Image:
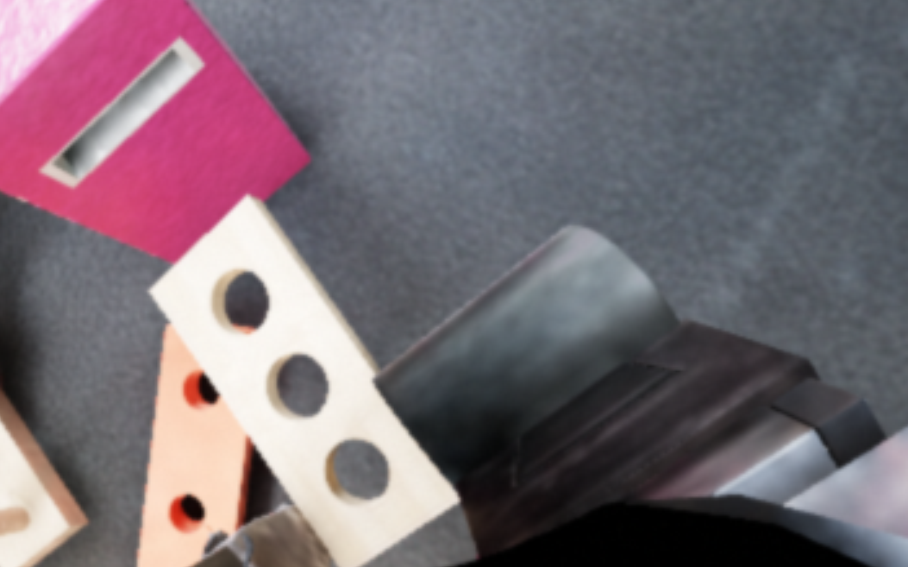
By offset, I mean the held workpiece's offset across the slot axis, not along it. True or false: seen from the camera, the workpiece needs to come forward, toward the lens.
True

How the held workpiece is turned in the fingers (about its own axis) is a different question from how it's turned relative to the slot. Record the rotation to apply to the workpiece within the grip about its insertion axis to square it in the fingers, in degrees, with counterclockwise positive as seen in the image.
-8°

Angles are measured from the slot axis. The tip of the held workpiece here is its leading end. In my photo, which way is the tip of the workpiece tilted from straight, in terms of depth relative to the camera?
Toward the camera

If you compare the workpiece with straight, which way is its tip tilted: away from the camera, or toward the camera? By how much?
Toward the camera, 2 degrees

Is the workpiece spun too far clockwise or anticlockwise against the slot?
anticlockwise

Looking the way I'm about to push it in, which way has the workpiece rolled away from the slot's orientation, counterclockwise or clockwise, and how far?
Counterclockwise, 8°.

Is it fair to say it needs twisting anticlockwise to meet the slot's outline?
No

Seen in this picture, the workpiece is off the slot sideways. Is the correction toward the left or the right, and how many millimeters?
Toward the right, 1.7 mm
